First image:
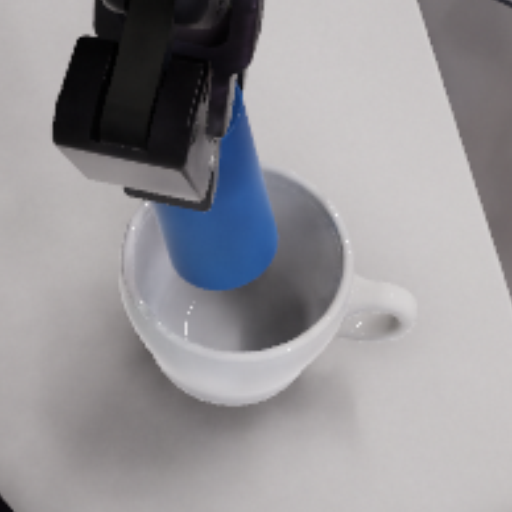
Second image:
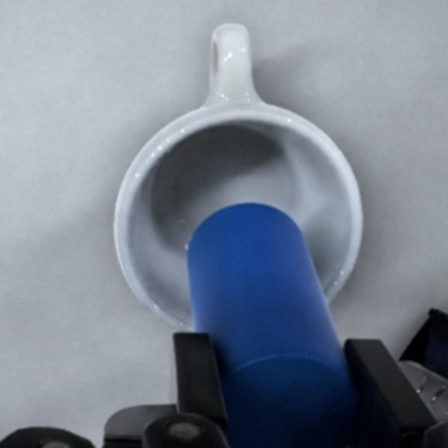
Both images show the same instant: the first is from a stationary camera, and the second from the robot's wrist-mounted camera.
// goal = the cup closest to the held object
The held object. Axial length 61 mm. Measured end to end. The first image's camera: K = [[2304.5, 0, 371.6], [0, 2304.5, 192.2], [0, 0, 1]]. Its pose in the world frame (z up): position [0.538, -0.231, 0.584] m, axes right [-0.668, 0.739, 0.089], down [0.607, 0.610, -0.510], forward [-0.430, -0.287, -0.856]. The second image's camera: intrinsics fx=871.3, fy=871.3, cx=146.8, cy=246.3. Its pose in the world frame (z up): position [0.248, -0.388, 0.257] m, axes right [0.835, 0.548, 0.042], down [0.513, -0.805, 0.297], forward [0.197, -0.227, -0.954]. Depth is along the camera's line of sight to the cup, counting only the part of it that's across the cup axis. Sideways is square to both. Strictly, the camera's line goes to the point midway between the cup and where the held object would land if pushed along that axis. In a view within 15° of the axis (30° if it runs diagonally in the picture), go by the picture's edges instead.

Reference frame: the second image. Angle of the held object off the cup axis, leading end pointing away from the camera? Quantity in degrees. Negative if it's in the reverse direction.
-10

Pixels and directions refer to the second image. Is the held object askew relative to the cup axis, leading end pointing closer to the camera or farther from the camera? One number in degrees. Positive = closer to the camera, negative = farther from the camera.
+10

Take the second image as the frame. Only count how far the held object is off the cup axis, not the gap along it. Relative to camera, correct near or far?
Near

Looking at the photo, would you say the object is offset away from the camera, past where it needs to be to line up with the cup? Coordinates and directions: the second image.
Yes
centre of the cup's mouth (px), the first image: (237, 256)
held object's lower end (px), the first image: (223, 244)
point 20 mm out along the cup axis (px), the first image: (240, 219)
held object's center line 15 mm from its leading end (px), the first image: (214, 212)
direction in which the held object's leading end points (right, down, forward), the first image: [0.11, 0.56, 0.82]
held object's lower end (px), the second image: (246, 255)
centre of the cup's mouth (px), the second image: (241, 233)
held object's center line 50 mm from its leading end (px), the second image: (273, 382)
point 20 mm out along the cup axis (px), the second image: (254, 258)
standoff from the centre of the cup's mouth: 6 mm
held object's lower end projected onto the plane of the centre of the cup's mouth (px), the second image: (242, 248)
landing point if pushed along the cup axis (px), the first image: (222, 255)

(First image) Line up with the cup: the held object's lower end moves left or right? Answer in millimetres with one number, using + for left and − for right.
-4

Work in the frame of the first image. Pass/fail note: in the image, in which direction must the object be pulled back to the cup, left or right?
Right

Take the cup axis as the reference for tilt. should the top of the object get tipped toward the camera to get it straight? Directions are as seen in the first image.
yes

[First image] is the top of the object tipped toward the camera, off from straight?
no
